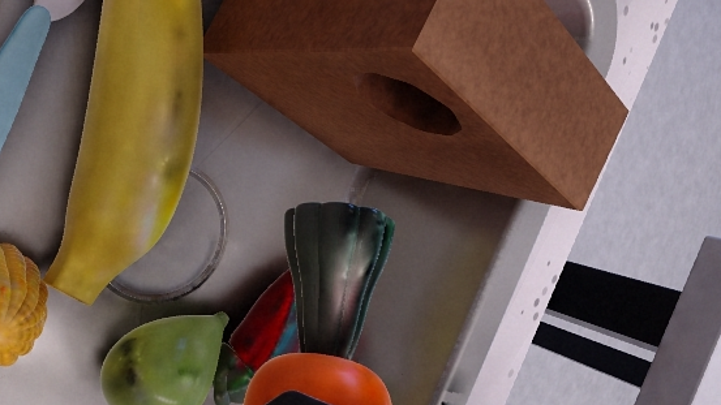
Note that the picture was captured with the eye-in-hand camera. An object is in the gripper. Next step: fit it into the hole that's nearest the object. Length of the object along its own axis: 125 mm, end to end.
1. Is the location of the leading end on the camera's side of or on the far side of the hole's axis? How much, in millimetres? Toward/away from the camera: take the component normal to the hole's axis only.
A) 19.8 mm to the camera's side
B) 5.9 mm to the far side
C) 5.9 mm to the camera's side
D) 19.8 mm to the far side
A
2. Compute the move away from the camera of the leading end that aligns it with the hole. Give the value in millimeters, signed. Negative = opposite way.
+19.8
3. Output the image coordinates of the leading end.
(341,213)
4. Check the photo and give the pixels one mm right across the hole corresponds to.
4.1
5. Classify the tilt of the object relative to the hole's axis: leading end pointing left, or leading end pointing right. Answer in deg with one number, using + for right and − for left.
-17.7
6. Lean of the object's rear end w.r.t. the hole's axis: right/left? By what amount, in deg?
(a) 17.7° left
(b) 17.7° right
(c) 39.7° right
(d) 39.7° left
b
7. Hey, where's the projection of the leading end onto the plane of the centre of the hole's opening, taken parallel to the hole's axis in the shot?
(411,75)
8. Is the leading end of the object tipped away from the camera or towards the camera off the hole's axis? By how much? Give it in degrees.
Away, 11.8°
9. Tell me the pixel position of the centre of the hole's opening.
(406,105)
